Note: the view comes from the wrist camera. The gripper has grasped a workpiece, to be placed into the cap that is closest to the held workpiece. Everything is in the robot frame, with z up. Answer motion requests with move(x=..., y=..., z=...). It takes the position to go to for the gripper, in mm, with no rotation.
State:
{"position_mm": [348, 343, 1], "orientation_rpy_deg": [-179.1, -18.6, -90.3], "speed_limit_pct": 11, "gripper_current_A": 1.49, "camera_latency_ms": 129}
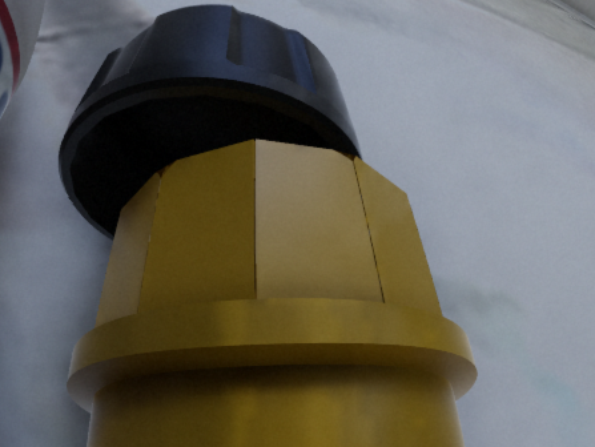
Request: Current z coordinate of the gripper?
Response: 1 mm
